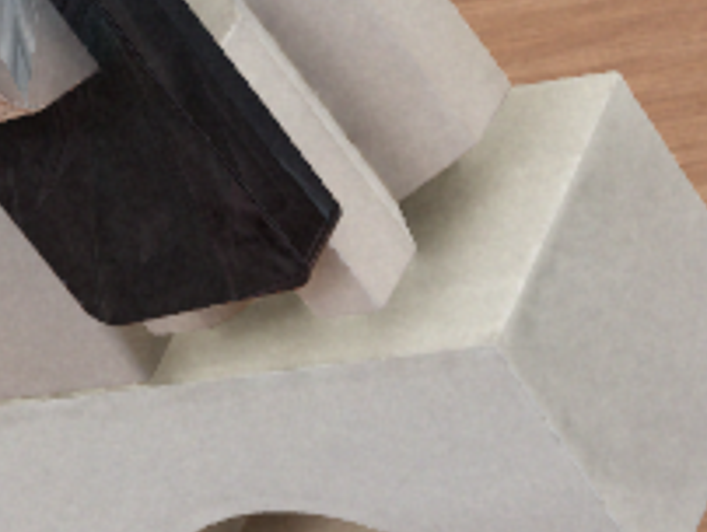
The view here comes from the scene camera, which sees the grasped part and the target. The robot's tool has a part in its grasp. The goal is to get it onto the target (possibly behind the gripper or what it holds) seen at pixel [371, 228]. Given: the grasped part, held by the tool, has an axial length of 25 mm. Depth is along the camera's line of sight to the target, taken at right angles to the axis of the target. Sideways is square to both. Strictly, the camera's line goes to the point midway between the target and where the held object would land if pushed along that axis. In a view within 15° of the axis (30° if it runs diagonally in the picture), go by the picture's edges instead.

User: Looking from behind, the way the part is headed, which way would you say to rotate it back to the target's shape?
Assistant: Counterclockwise.

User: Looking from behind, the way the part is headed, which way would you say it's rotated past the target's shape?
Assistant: Clockwise.

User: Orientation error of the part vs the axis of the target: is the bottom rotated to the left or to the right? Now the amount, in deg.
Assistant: 3 degrees right

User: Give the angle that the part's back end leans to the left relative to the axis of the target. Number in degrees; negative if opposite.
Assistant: 3

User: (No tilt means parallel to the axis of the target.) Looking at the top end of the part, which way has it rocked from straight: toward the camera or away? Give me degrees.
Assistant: Away from the camera, 3°

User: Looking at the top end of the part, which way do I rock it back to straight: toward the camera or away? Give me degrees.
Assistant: Toward the camera, 3°

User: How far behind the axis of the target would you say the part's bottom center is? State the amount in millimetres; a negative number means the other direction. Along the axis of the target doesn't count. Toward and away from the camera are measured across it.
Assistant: -2.4

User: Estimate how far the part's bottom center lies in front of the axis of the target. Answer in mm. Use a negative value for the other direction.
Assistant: 2.4

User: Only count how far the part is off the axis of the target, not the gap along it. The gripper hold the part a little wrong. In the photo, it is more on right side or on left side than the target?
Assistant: Left side
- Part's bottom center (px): (332, 211)
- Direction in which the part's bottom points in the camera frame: [0.52, 0.69, 0.51]

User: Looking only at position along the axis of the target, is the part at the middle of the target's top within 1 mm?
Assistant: No
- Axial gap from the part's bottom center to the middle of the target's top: 4.8 mm
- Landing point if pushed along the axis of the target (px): (361, 255)
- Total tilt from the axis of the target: 4 degrees
